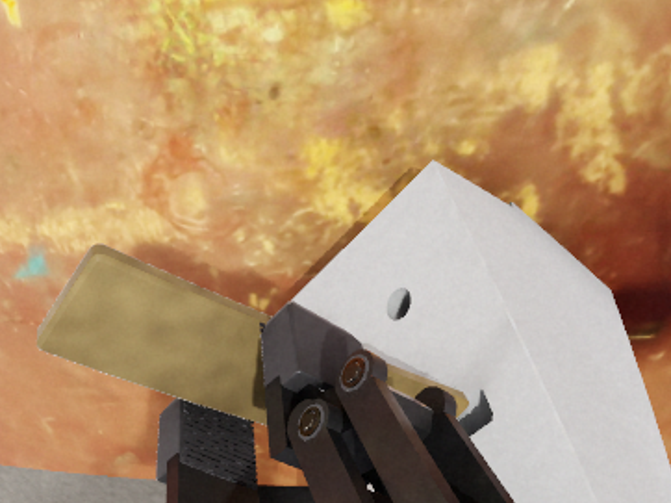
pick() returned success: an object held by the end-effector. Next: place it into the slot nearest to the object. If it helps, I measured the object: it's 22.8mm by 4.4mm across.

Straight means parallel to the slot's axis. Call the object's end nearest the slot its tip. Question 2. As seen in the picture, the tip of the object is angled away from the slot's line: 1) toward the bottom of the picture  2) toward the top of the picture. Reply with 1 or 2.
1
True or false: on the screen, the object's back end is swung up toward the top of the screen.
True
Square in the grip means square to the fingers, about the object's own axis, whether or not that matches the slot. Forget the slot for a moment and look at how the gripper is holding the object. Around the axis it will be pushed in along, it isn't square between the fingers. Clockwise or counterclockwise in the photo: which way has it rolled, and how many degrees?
counterclockwise, 10 degrees
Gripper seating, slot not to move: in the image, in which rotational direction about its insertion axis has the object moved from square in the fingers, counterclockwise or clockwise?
Counterclockwise
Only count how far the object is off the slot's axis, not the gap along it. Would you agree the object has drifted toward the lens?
No
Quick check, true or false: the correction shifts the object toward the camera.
True
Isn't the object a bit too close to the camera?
No
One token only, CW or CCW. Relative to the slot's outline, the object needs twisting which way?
CW
